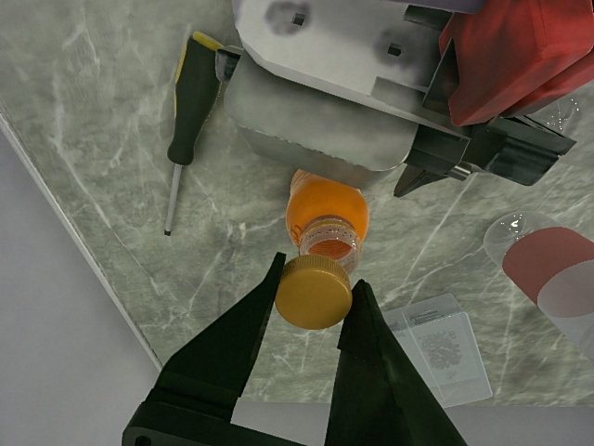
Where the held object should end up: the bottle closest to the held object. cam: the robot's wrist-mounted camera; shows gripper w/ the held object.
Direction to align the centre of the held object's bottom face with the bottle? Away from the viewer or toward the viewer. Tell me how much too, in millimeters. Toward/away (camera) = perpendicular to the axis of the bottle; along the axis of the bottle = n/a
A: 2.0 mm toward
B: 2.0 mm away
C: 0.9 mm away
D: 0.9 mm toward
A

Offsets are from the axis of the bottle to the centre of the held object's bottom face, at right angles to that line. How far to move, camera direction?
2.0 mm toward the camera.

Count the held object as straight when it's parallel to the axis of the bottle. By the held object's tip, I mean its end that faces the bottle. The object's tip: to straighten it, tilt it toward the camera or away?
Toward, by 7°.

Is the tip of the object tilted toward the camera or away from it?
away
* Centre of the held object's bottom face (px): (312, 285)
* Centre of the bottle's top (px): (330, 261)
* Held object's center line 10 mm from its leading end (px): (312, 298)
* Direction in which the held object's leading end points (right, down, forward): [0.07, -0.40, 0.91]
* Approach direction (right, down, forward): [0.05, -0.50, 0.86]
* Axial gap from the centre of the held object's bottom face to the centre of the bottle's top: 18.2 mm
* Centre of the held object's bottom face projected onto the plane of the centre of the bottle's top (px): (312, 264)
